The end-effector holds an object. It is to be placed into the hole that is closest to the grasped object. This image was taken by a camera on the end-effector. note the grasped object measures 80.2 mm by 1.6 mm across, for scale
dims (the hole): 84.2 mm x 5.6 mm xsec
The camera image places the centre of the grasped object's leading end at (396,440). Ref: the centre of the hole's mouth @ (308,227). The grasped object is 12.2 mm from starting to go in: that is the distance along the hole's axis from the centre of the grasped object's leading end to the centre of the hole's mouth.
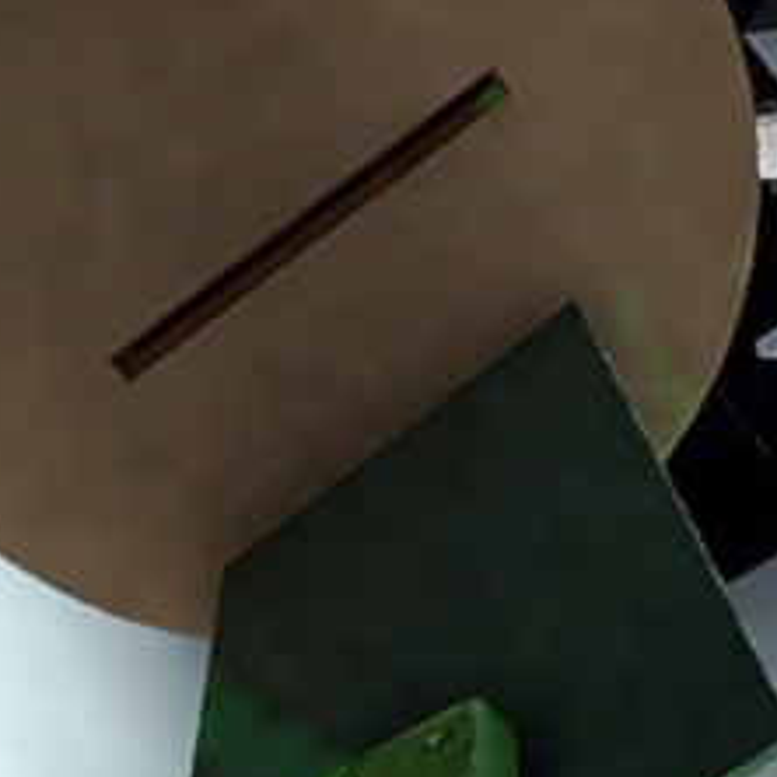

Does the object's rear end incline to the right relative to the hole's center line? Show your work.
Leading end at (396,440)
50 mm back along its center line: (410,586)
If it were straight, that would be at (434,562)
The difference has a component of 29.5 px to the left
At about 7.07 px/mm, that's 29.5 / 7.07 = 4.2 mm
Its rear end leans asin(4.2 / 50) = 5° that way, so its leading end points to the right
Final answer: no

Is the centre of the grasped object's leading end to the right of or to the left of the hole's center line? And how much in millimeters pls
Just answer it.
4.7 mm right

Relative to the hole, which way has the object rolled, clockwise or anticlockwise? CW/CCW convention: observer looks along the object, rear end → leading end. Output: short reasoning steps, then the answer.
Across its leading end, its midline runs from (226,570) to (576,302)
Matched to the hole, that would run from (218,562) to (583,311)
So it's rolled about 3° anticlockwise
Final answer: anticlockwise

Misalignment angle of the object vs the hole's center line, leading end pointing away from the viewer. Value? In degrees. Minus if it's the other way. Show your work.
If it were straight, the object would be seen about 21° from end-on
It's seen about 25° from end-on
Its rear end leans 25 - 21 = 4° away from the viewer, so its leading end points toward the viewer
Final answer: -4

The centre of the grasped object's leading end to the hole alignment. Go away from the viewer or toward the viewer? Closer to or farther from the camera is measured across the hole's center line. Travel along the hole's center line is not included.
toward

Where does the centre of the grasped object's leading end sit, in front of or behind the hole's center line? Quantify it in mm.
37.9 mm behind
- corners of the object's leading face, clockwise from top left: (223,567), (574,298), (579,305), (229,573)
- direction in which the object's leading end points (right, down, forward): [-0.11, -0.41, 0.91]
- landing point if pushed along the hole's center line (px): (389,417)
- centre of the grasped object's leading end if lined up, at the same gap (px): (311,242)
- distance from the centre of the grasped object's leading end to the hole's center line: 38.1 mm
